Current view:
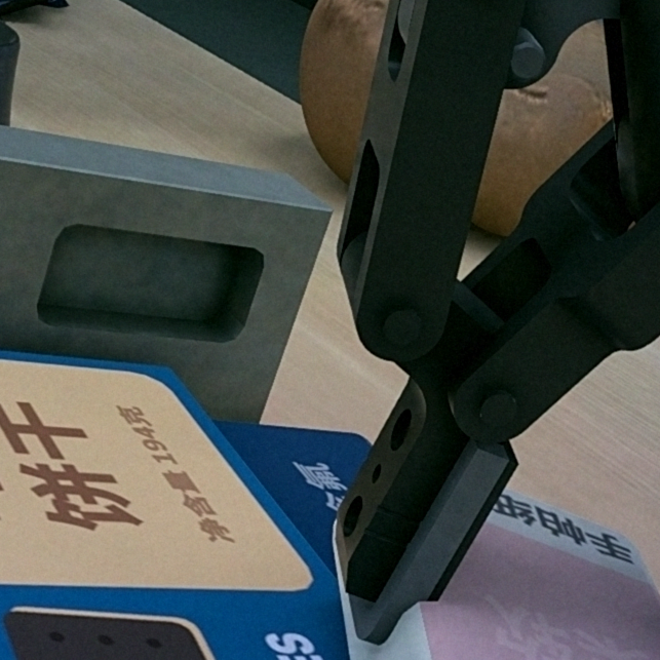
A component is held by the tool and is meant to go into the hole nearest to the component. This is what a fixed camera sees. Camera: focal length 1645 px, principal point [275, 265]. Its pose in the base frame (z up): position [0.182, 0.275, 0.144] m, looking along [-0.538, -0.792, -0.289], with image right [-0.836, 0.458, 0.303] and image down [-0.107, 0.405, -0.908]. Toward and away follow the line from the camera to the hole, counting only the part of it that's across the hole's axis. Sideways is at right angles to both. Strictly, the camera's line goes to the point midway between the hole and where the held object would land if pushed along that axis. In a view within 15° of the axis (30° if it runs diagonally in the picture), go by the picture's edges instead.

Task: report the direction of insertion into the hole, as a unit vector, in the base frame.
[0.01, -1.00, 0.00]
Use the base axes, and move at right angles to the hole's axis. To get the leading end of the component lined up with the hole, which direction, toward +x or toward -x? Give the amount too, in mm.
+x, 13.1 mm
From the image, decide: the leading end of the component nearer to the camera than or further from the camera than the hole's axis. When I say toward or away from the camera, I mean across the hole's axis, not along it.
Further
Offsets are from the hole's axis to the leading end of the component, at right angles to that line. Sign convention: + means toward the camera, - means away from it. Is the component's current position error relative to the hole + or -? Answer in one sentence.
The error is -.
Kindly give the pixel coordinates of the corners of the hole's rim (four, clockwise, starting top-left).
[60, 221], [270, 250], [238, 344], [30, 323]
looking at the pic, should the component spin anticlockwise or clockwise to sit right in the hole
anticlockwise
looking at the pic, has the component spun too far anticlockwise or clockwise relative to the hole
clockwise
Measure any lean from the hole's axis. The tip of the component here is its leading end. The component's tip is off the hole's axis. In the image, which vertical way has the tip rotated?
Up
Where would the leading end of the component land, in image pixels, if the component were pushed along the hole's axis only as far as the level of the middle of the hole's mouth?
[209, 273]
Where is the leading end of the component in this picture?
[481, 528]
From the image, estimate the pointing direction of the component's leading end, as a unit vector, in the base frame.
[-0.40, -0.90, 0.15]
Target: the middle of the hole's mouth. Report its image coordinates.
[154, 285]
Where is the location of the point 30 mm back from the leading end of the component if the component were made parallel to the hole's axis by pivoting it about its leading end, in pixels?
[585, 626]
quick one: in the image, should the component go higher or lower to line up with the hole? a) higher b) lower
b
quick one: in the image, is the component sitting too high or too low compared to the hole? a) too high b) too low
a
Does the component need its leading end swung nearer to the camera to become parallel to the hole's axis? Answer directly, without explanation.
Yes
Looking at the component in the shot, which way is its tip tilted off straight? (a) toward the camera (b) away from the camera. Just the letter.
b
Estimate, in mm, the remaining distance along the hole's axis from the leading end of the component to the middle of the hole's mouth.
110.9 mm
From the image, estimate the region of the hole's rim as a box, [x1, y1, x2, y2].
[30, 221, 270, 344]
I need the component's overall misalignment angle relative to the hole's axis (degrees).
26°
